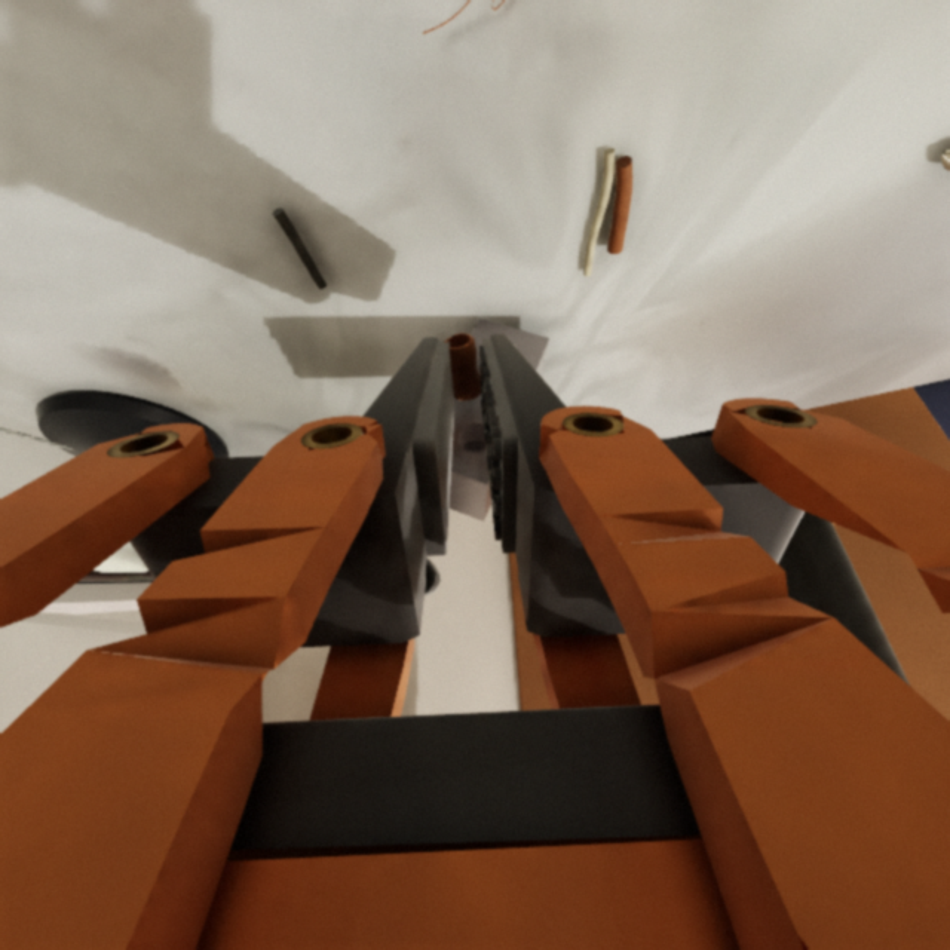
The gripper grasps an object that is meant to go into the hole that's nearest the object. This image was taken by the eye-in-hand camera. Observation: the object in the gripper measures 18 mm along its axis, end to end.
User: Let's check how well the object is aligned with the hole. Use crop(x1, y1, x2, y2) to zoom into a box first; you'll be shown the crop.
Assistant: crop(400, 310, 580, 490)
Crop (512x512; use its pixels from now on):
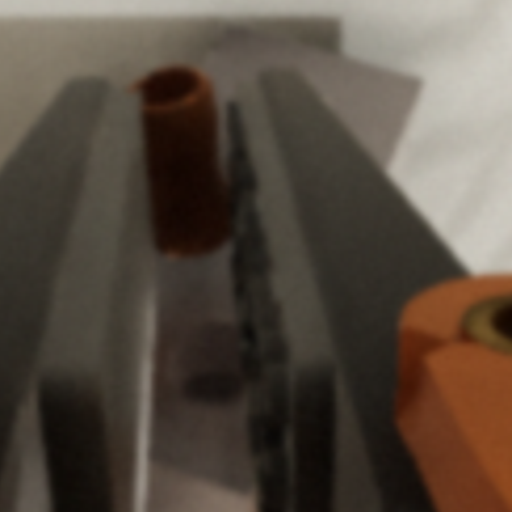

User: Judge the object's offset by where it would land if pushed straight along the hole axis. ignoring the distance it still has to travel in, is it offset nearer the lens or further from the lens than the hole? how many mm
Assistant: further from the lens, 9 mm

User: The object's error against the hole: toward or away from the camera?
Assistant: Away

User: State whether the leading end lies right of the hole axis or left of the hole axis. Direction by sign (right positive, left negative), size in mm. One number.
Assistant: -2

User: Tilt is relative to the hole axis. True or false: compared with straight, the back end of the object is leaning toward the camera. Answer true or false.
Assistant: false

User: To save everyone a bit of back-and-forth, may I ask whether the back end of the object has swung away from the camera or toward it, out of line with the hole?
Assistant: Away

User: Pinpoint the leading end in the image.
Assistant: (196, 238)

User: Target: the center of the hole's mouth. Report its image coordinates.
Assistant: (216, 362)

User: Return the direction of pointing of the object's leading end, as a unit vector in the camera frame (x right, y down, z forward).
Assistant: [0.14, 0.63, 0.76]

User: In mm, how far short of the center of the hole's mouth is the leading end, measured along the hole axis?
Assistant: 10 mm

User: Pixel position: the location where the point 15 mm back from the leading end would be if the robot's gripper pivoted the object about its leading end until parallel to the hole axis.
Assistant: (195, 134)

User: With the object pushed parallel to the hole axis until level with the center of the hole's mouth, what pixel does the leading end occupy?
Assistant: (197, 292)
